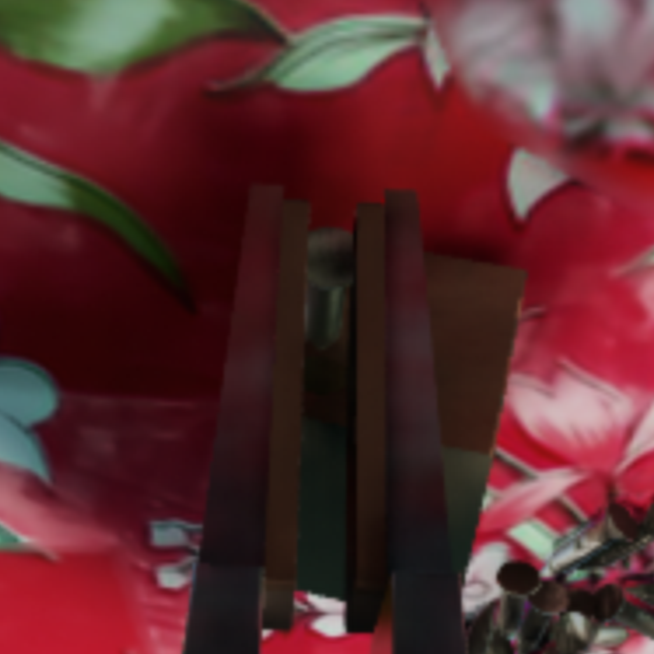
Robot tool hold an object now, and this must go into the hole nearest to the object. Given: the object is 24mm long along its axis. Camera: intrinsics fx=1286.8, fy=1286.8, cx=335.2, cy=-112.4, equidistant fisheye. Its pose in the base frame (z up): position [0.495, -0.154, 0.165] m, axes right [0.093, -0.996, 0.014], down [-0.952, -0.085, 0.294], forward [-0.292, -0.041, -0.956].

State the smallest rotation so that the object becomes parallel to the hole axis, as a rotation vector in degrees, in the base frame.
[0, 26, -2]

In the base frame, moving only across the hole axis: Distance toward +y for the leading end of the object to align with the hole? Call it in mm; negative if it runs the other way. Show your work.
Move to the right ≈ 0.2 mm, along [0.00, -1.00, 0.07]
Move away from the viewer ≈ -4.8 mm, along [0.00, -0.07, -1.00]
y: 0.2 × -1.0 + -4.8 × -0.07 = 0.1 mm
Answer: 0.1

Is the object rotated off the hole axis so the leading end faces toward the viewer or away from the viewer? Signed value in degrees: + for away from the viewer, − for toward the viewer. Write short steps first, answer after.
If it were straight, the object would be seen about 53° from end-on
It's seen about 26° from end-on
Its back end leans 53 - 26 = 27° toward the viewer, so its leading end points away from the viewer
Answer: 27

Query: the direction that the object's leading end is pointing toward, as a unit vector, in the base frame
[-0.90, -0.04, -0.44]

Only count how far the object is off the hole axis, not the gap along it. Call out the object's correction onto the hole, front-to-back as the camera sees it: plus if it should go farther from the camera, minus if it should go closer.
-4.8 mm
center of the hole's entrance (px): [319, 375]
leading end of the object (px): [320, 349]
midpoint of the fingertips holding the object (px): [330, 235]
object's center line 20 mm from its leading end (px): [328, 274]
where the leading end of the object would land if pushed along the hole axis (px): [320, 352]
